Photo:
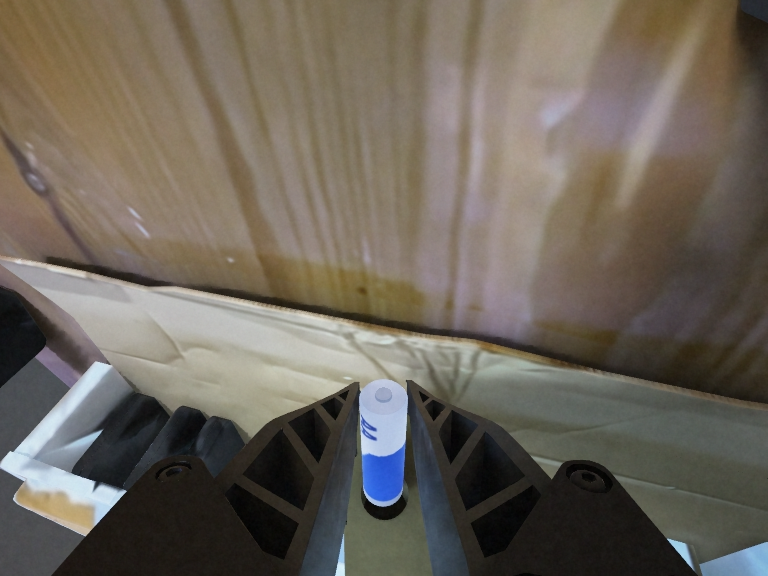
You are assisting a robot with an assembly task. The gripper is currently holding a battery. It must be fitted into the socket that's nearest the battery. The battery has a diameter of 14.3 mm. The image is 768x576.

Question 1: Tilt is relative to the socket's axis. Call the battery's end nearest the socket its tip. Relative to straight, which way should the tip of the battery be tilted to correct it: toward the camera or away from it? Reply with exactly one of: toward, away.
away
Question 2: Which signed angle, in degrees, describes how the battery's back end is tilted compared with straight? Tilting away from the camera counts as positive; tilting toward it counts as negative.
+11.0°
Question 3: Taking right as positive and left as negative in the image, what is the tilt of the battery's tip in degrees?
-1.7°
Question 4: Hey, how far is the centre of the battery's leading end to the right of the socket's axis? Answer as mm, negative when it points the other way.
0
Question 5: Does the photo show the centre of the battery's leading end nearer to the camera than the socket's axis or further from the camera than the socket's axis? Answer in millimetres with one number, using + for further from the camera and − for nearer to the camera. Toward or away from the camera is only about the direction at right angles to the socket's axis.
0
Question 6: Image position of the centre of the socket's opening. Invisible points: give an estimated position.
x=384, y=493
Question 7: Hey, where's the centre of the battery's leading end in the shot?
x=383, y=487
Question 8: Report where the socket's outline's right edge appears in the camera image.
x=408, y=491
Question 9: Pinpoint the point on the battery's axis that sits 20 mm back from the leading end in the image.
x=383, y=454
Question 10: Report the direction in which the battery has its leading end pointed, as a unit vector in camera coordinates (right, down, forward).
[0.00, 0.84, 0.55]
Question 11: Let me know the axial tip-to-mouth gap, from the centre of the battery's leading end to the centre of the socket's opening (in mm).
6
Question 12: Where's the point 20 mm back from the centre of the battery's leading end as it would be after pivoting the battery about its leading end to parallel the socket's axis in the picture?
x=382, y=466
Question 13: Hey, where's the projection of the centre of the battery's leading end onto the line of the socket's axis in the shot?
x=384, y=487
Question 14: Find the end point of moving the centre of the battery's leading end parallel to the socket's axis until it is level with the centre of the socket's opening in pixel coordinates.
x=383, y=492
